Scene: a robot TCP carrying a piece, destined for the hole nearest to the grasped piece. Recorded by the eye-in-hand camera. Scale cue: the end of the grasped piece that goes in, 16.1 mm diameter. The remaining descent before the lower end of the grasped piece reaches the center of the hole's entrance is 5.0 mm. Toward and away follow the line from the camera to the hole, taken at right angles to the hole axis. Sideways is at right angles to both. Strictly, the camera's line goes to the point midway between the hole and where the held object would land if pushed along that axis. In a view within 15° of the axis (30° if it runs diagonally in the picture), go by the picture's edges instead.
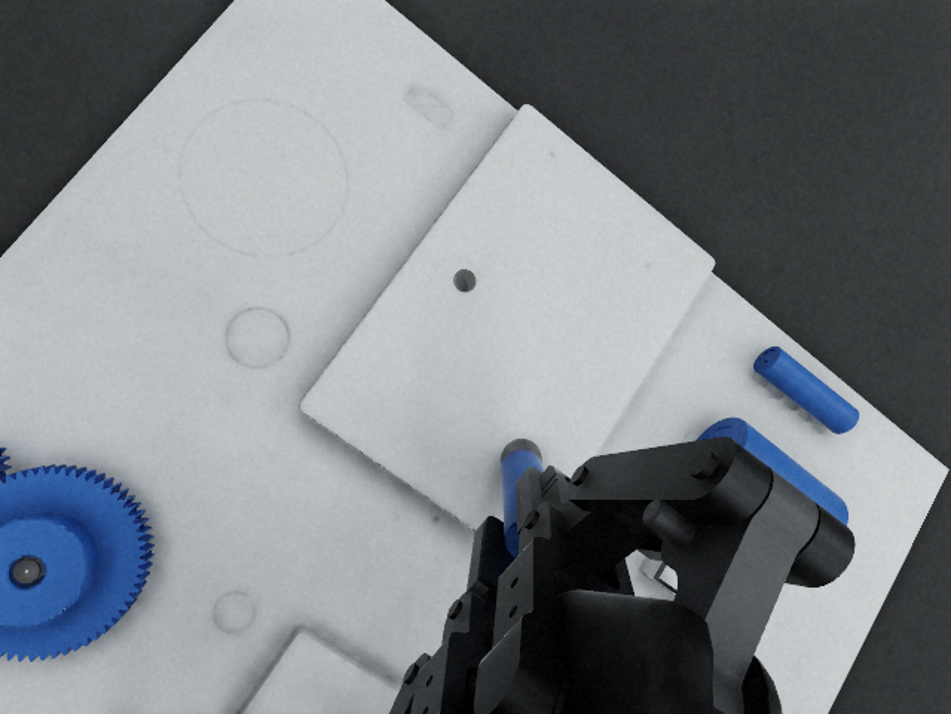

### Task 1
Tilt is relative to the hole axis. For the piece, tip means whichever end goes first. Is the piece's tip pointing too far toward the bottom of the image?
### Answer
No

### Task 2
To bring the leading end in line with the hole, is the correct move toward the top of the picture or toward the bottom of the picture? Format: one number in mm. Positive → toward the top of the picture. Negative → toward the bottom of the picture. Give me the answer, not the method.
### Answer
2.8
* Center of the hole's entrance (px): [521, 460]
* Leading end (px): [521, 468]
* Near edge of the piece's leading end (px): [501, 460]
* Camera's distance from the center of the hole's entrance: 24.1 cm
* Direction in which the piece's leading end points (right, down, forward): [0.00, -0.25, 0.97]
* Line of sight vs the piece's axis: 25 degrees
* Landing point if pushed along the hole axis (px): [517, 466]
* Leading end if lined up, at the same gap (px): [525, 461]
